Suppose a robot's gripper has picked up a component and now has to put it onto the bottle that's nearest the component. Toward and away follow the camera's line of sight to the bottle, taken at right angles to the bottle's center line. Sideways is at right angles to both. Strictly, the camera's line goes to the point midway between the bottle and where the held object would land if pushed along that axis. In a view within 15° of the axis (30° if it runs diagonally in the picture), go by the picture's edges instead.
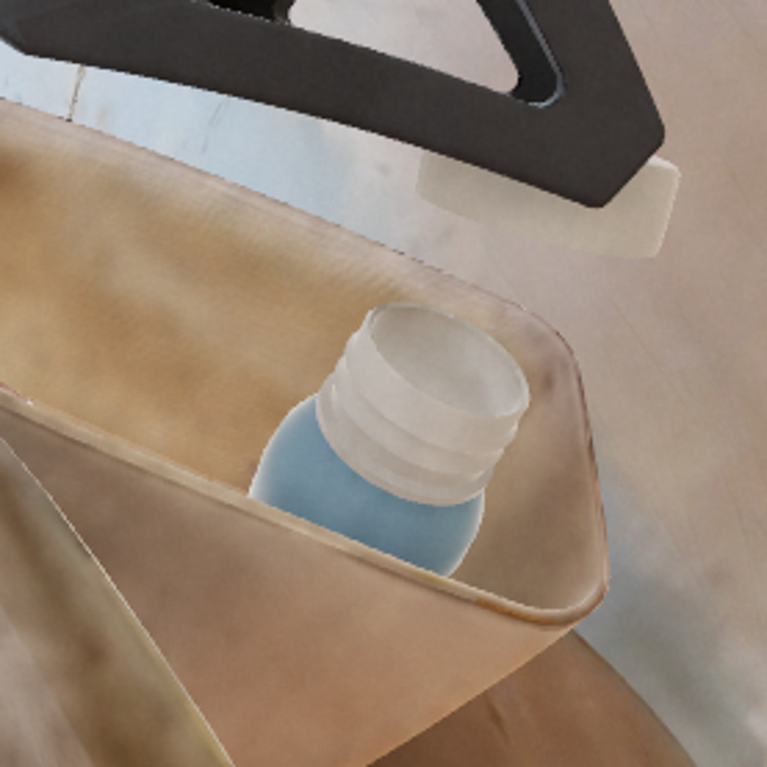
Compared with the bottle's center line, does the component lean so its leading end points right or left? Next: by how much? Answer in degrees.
15 deg right
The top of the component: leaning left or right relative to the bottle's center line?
left
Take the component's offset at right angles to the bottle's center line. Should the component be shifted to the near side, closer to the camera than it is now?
No
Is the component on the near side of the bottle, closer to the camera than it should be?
Yes
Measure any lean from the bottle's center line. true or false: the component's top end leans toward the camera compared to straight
false
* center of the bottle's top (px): (450, 354)
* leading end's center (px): (537, 215)
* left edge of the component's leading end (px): (416, 184)
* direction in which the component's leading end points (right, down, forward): [-0.15, 0.88, 0.45]
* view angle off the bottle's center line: 62 deg
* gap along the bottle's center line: 3.3 cm
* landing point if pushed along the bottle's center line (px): (448, 370)
